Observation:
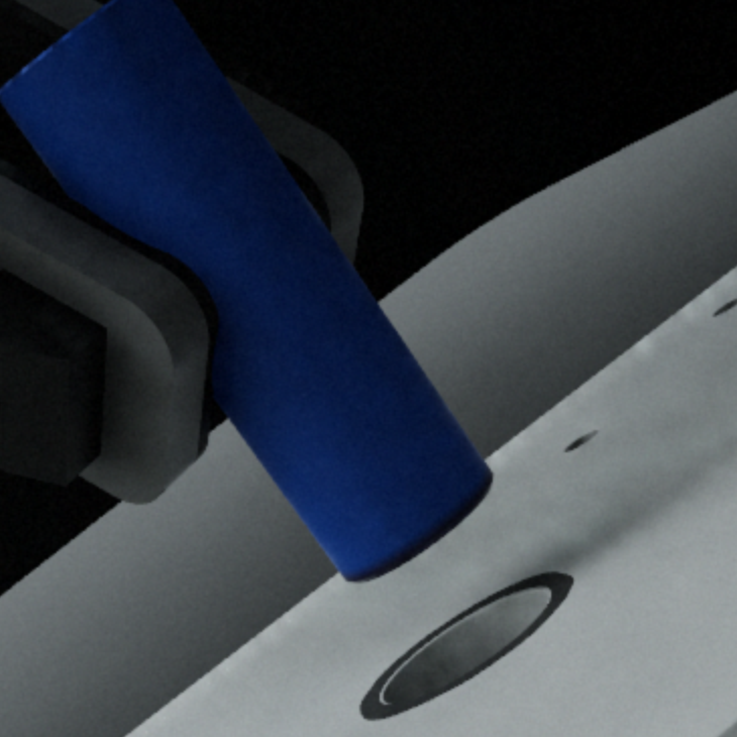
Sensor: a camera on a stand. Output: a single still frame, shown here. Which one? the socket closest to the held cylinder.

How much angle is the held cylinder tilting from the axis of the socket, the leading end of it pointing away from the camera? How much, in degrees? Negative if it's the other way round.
1
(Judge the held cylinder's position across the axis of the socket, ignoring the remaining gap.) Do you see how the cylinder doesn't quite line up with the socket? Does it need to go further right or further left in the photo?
It needs to go further left.
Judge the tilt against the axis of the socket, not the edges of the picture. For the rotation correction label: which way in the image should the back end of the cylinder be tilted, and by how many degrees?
Right, 3°
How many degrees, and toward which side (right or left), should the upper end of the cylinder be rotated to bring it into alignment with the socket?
3° to the right
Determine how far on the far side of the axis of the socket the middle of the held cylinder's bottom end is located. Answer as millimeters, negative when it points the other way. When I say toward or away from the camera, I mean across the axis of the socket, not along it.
7
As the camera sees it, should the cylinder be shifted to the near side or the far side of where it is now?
the near side
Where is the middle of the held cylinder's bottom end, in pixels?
(421, 530)
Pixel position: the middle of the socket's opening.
(464, 644)
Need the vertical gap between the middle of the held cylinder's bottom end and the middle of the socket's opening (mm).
9
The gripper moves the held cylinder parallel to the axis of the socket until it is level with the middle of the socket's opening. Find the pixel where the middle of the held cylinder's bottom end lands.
(474, 615)
